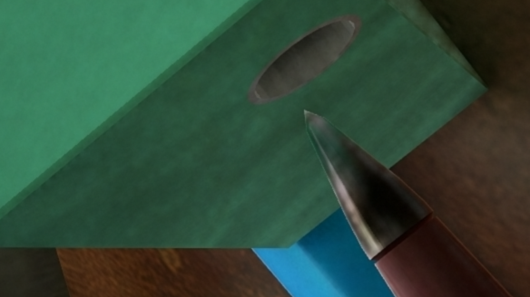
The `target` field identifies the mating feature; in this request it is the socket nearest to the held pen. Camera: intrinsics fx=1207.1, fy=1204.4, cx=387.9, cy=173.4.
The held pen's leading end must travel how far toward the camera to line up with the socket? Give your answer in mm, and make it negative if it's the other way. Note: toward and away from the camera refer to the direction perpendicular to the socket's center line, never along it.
4.6

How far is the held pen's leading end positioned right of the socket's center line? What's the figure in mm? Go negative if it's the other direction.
-3.1

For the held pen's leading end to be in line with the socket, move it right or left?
Right

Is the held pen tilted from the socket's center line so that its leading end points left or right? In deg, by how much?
1° left

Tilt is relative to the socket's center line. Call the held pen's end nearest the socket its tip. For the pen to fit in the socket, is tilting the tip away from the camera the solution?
Yes

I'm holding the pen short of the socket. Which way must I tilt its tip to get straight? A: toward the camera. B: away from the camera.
B
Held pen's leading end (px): (304, 109)
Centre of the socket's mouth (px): (305, 60)
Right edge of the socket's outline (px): (354, 23)
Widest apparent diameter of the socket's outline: 122 px
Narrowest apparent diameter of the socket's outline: 37 px
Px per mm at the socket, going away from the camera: 3.0
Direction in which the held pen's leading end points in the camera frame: [-0.61, -0.79, 0.07]
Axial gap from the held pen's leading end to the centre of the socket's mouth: 2.7 mm
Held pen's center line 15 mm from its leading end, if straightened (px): (389, 225)
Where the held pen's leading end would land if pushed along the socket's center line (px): (288, 89)
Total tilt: 7°
